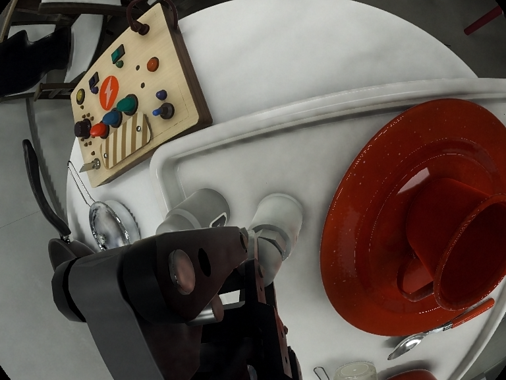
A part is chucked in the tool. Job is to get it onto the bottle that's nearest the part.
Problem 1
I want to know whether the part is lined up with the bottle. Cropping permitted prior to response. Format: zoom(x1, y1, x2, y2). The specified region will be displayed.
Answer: zoom(210, 210, 310, 310)
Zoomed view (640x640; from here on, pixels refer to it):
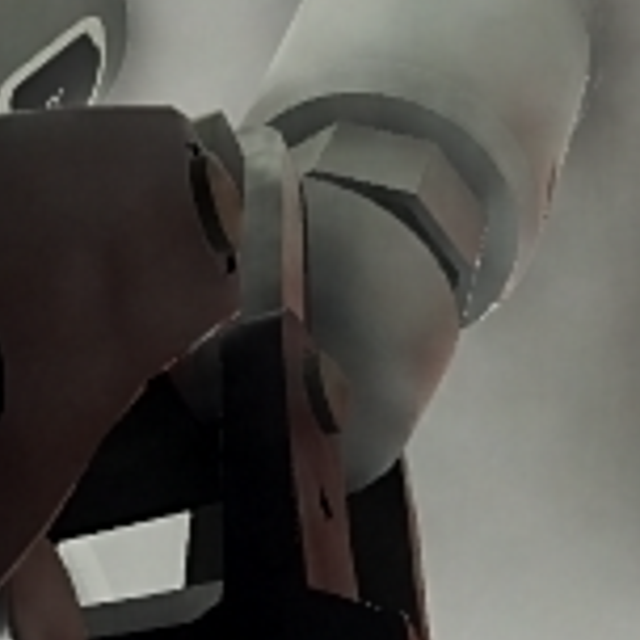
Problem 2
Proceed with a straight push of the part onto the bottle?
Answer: Not yet. Swing the part's tail end 6° toward the viewer, pivoting on its leading end. Shift the part 3.3 mm to the right and 2.8 mm toward the viewer. Then slide it straight on.
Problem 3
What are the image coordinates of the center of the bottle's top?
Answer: [345, 284]
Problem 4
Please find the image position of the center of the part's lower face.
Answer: [299, 307]
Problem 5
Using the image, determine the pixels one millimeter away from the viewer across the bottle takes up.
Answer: 8.1
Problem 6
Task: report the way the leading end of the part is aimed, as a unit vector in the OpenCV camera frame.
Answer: [0.30, -0.35, 0.89]
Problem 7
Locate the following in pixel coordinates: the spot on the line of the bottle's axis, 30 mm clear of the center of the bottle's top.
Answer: [263, 472]
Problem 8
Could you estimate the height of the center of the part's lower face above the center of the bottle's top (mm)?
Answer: 2.9
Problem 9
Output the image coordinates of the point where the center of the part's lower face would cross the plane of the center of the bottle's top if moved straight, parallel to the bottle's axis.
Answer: [306, 292]
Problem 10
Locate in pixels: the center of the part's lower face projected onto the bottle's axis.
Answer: [339, 299]
